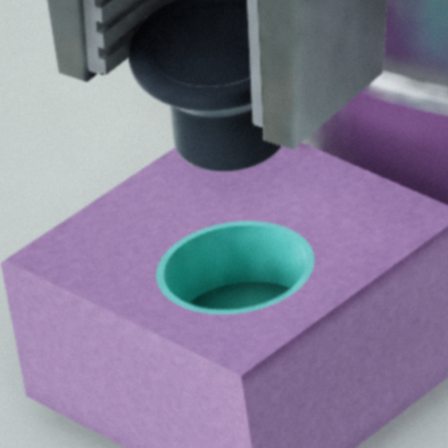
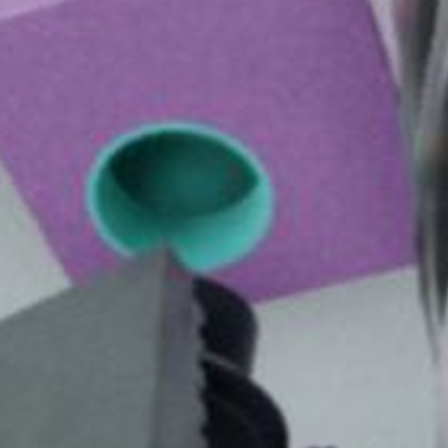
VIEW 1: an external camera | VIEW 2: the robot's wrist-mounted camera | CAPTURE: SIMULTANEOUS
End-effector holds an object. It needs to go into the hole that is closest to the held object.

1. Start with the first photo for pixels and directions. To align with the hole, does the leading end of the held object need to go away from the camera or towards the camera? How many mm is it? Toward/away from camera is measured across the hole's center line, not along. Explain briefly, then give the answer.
The first photo: leading end at [231, 135], hole at [235, 266]
The second photo: leading end at [185, 323], hole at [179, 201]
Let g be the gap along the axis, d the offset away from the first photo's camera, and s the offset to the right in the first photo
s ≈ 2.1 mm
In the first photo it looks 18.5 mm out along the axis: 0.82 g + 0.58 d = 18.5
In the second photo it looks 13.4 mm out along the axis: 0.6 g - 0.77 d + 0.2 s = 13.4
Solving: g = 22.2 mm, d = 0.5 mm
Answer: Towards, 0.5 mm
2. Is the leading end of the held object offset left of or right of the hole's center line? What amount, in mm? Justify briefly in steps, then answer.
Leading end at [231, 135], hole at [235, 266]
Gap along the axis ≈ 22.2 mm
Pushed straight in, it lands at [249, 262]
Its miss has a component of 14.9 px right
Scale that way ≈ 6.95 px/mm
Offset = 14.9 / 6.95 = 2.1 mm
Answer: Right, 2.1 mm
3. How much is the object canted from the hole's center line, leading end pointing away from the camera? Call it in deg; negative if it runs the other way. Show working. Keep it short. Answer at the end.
If it were straight, the object would be seen about 57° from end-on
It's seen about 50° from end-on
Its rear end leans 57 - 50 = 7° towards the camera, so its leading end points away from the camera
Answer: 7
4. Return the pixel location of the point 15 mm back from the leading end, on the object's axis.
[218, 52]
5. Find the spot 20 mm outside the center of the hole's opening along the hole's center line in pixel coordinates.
[218, 152]
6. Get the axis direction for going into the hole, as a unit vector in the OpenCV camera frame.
[0.08, 0.82, 0.57]
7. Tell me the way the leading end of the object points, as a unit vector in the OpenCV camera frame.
[0.08, 0.75, 0.66]
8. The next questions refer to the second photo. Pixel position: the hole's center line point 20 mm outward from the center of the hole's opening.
[167, 308]
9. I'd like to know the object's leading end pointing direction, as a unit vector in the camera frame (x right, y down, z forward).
[0.05, -0.72, 0.69]
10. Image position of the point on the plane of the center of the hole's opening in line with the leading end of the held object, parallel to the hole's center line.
[198, 203]
